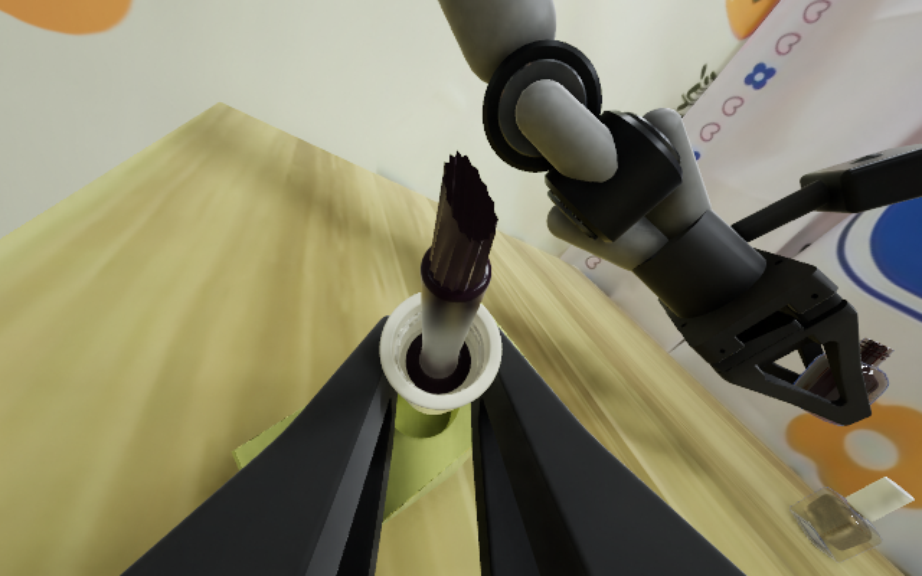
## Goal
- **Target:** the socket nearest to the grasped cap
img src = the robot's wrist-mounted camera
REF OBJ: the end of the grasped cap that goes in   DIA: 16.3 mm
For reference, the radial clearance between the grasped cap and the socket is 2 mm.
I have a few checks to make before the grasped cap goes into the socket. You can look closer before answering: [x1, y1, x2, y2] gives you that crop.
[330, 270, 600, 540]
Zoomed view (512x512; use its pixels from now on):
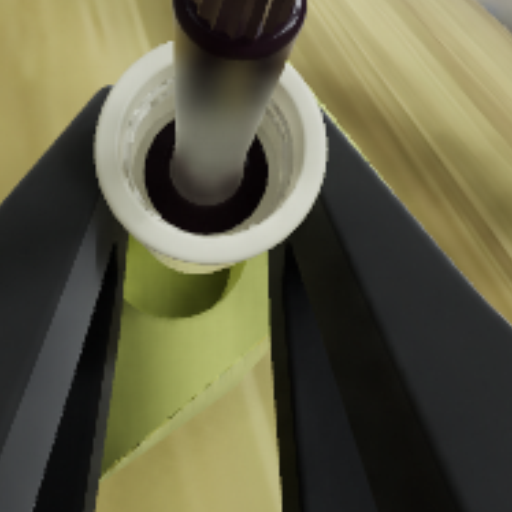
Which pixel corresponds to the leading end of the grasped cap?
[198, 210]
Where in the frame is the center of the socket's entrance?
[177, 239]
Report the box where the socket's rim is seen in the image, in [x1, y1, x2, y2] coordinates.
[102, 168, 248, 318]
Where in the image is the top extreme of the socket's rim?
[180, 168]
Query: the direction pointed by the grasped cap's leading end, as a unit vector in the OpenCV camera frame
[-0.10, 0.38, 0.92]
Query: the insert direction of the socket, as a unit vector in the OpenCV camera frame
[-0.15, 0.47, 0.87]
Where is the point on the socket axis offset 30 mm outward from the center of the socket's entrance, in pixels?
[193, 183]
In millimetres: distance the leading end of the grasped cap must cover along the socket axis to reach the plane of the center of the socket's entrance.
Unclear from nearly end-on: roughly 6 to 17 mm. A look from the side would help.
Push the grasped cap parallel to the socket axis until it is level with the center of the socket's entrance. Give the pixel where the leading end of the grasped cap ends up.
[193, 222]
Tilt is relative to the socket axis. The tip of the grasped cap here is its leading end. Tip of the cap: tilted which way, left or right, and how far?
3° to the right
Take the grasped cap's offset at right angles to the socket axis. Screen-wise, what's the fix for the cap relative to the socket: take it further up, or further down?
Take it further down on the screen.
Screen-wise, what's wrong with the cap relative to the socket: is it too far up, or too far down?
It's too far up on the screen.
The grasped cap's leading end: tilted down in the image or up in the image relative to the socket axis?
Up
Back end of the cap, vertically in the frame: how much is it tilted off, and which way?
6°, down
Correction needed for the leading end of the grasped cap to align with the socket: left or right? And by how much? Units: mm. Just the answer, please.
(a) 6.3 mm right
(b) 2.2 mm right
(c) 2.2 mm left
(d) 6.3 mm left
c
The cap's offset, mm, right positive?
2.2 mm
